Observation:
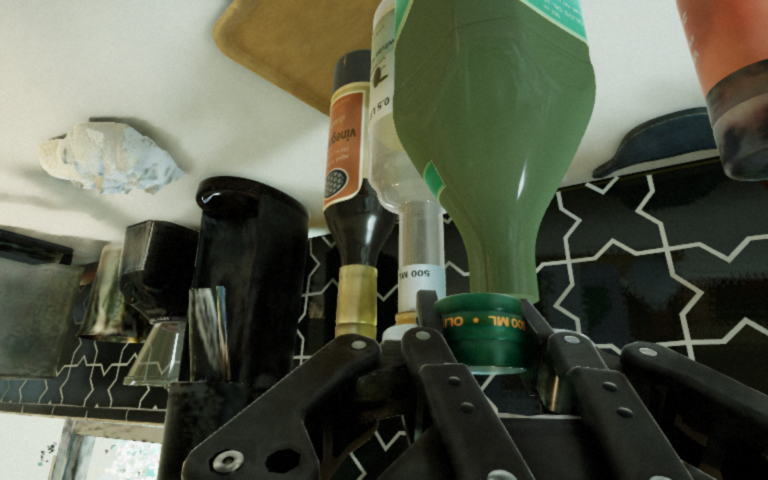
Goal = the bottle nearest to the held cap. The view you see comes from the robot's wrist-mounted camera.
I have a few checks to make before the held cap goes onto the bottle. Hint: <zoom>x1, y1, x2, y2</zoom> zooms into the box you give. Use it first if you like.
<zoom>350, 210, 560, 420</zoom>
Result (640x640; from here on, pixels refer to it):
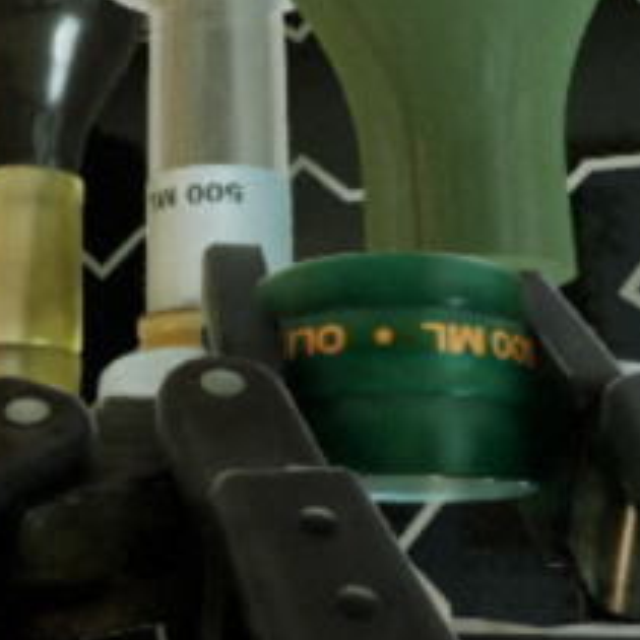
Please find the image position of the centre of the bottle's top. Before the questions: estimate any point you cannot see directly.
(470, 278)
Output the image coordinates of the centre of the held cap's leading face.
(387, 283)
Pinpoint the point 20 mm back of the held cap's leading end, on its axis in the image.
(397, 460)
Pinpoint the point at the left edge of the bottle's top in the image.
(366, 281)
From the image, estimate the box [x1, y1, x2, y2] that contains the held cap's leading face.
[254, 248, 527, 312]
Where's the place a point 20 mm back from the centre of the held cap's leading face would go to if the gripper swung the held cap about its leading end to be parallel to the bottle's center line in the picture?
(398, 460)
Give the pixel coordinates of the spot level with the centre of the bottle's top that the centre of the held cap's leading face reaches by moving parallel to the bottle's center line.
(386, 257)
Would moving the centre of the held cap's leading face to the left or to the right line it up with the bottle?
Right
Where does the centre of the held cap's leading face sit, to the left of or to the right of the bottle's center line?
Left
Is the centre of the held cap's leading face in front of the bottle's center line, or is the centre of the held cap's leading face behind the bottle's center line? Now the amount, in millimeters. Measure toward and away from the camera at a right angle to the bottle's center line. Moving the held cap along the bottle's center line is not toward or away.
In front, 13.2 mm
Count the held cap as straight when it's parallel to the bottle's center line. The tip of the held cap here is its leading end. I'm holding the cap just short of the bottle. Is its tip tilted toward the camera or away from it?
Away from the camera.
